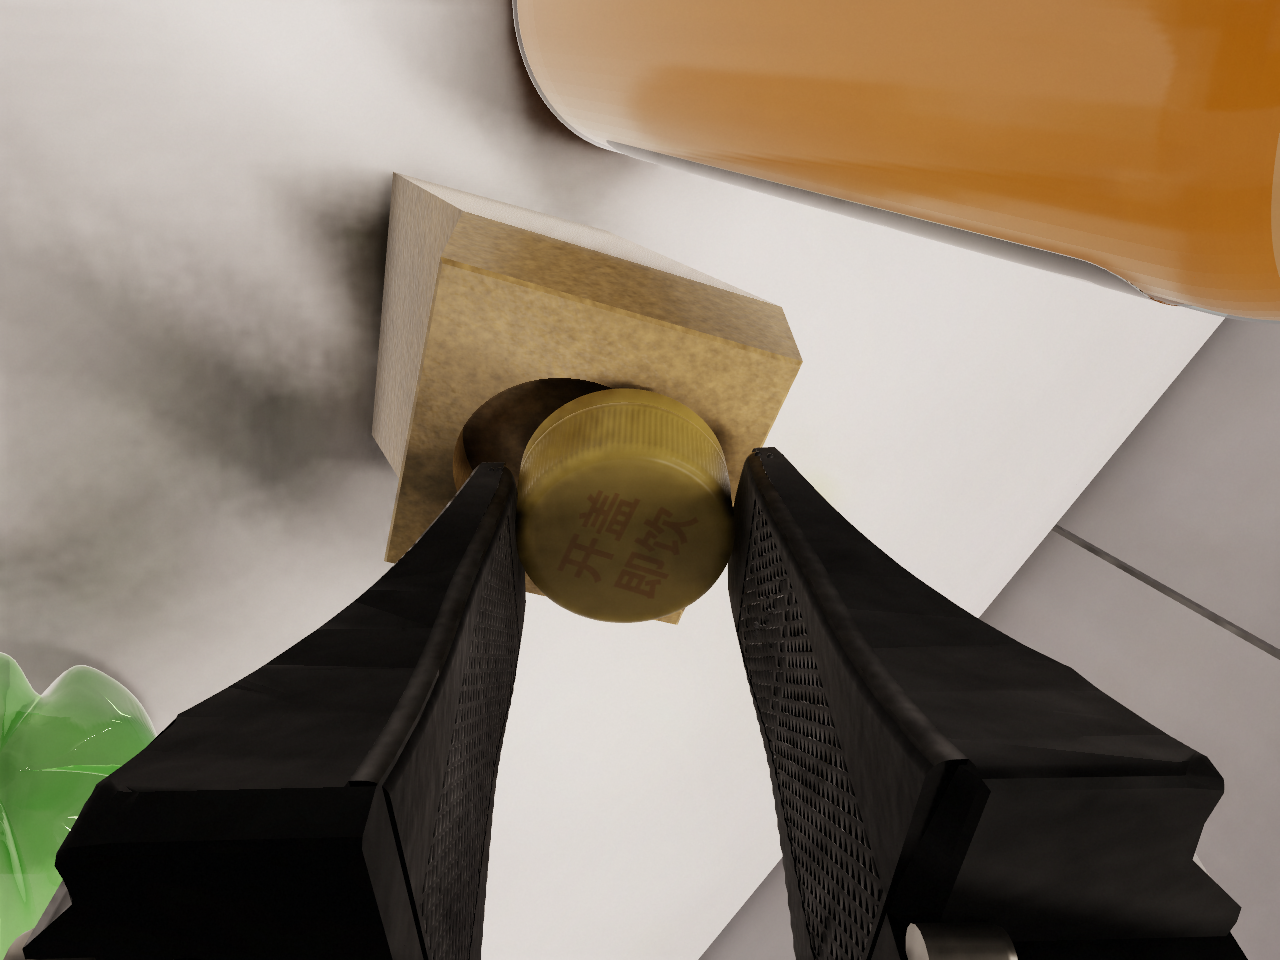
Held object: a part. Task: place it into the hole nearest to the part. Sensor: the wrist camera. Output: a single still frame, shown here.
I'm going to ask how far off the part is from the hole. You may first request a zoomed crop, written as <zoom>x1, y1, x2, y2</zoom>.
<zoom>300, 190, 830, 720</zoom>
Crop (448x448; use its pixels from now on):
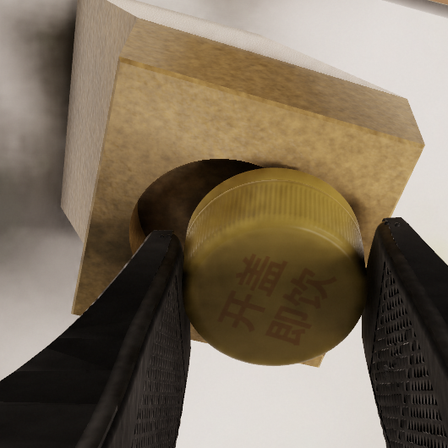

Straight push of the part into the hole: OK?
No. Tilt the part's rear end 2.1° further from the camera, pivoting on its leading end. Move the part 9.1 mm to the left and 2.6 mm further from the camera. Then guide it straight in.
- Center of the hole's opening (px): x=223, y=242
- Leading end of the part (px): x=273, y=244
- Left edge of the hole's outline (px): x=129, y=237
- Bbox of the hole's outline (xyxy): [129, 159, 317, 313]
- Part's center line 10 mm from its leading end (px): x=274, y=277
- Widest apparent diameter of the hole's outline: 188 px
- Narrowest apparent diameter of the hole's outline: 153 px
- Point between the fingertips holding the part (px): x=273, y=276
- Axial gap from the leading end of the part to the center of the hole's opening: 3.8 mm
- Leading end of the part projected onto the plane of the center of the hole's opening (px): x=273, y=232
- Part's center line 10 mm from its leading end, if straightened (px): x=273, y=278
